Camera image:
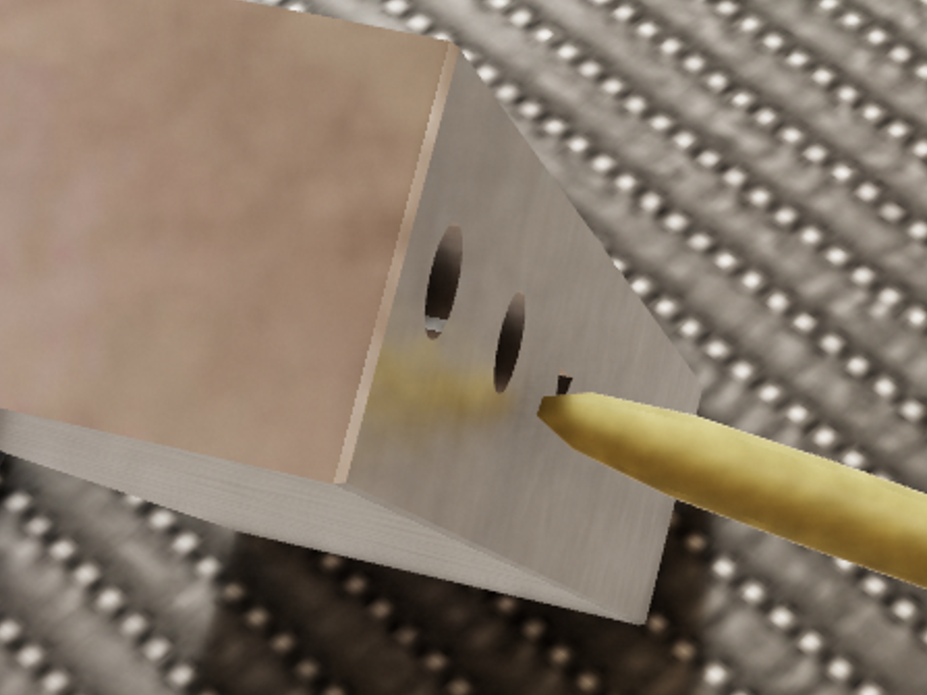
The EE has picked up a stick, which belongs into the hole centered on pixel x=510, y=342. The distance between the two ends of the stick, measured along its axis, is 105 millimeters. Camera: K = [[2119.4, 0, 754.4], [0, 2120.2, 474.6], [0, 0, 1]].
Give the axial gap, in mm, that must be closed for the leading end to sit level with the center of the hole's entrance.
1.3 mm

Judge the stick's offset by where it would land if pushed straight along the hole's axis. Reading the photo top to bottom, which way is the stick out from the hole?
Toward the bottom

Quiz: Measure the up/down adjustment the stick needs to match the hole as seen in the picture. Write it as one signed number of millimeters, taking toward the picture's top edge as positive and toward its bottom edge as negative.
+3.8 mm

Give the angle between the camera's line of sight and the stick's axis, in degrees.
90 degrees

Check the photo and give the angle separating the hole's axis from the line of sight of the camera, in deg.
75 degrees

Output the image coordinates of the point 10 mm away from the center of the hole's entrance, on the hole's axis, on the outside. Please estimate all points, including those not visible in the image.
(653, 373)

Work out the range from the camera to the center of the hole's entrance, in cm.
14.3 cm

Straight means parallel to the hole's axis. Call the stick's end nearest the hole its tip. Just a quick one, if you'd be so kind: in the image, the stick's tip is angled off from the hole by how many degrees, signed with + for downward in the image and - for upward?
-7°

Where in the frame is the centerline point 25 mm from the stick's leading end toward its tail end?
(873, 522)

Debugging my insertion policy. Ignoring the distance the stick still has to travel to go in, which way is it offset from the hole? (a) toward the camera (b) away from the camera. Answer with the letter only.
b

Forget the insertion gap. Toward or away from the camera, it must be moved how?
Toward the camera

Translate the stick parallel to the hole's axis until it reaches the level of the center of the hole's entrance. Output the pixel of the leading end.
(522, 402)

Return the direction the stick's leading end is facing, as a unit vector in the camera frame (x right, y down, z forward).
[-0.94, -0.33, -0.11]

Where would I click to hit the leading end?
(539, 406)

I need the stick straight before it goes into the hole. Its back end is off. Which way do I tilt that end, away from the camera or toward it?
Toward the camera.
